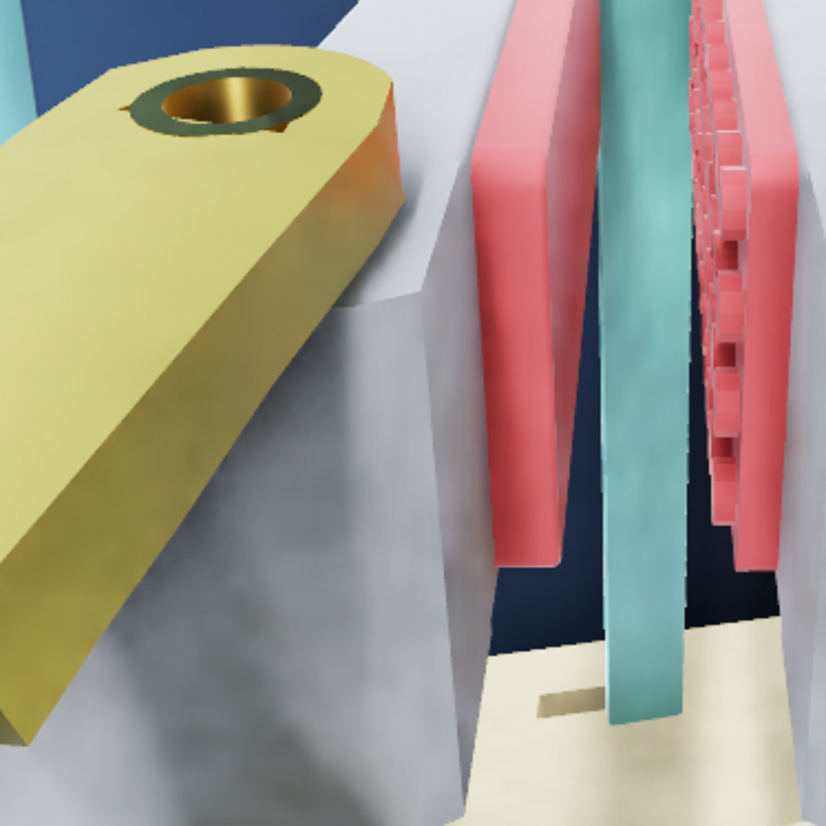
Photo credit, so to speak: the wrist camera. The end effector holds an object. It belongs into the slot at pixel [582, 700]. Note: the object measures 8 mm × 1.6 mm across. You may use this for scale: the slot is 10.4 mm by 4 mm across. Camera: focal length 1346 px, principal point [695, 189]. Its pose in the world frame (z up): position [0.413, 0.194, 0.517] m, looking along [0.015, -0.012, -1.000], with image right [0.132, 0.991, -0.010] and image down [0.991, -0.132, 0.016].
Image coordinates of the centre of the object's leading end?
[644, 715]
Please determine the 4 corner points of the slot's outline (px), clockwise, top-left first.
[538, 695], [628, 682], [628, 706], [536, 719]
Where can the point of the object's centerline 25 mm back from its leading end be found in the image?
[644, 529]
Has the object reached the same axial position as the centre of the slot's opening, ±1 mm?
No
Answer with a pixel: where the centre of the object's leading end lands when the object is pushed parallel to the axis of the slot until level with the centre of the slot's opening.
[651, 753]
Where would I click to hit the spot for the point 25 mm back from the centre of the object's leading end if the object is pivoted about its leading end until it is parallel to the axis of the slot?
[609, 513]
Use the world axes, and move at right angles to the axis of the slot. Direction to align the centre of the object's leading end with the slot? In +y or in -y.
-y
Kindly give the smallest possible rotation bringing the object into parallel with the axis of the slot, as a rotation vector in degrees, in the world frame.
[3, -7, 8]
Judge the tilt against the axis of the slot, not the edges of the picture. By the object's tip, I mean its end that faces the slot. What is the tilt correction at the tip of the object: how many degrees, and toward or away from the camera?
8.1° toward the camera
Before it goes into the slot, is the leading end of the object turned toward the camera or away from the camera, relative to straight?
away
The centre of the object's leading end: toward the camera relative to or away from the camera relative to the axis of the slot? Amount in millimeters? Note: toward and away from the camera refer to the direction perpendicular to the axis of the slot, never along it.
Toward, 10.8 mm
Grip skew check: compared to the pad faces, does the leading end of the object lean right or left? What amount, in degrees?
Left, 0.1°
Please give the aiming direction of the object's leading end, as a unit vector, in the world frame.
[0.90, -0.14, -0.42]
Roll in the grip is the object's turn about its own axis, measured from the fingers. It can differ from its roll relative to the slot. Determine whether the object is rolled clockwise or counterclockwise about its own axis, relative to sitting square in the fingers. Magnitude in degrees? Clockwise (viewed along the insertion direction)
Counterclockwise, 11.1°
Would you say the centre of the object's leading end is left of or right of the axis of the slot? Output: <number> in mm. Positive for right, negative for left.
6.3
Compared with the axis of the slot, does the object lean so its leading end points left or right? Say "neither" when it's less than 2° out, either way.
Left
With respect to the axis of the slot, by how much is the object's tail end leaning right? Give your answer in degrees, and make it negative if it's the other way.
7.0
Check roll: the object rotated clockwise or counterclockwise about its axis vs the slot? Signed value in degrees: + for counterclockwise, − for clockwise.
9.6
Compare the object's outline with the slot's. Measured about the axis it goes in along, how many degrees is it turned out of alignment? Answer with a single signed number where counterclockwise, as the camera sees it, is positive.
+9.6 degrees
